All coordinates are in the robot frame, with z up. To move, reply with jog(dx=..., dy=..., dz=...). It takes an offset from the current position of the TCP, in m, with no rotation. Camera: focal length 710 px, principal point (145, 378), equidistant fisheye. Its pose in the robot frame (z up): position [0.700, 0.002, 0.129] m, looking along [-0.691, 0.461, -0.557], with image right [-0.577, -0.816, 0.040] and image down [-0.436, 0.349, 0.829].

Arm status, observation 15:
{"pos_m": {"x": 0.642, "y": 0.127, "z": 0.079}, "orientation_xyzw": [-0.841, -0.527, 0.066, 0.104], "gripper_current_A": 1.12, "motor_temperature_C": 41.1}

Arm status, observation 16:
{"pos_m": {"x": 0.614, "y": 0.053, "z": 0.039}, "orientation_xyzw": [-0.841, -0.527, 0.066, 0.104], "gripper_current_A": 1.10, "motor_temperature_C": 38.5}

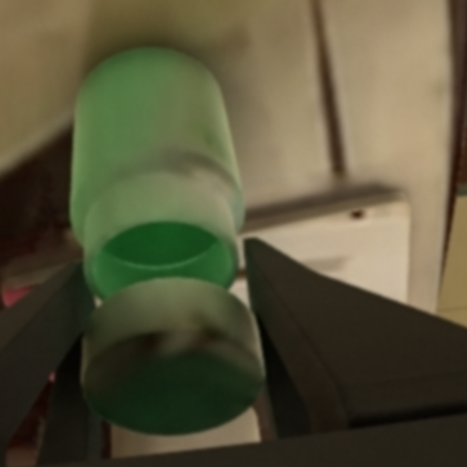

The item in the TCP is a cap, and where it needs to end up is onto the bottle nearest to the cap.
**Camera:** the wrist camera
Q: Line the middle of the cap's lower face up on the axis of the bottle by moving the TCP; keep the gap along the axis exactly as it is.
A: jog(dx=0.011, dy=-0.006, dz=0.000)

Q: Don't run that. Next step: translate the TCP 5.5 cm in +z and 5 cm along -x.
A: jog(dx=-0.050, dy=0.000, dz=0.055)

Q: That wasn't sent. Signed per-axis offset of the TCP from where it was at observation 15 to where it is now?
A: {"x": -0.028, "y": -0.074, "z": -0.040}
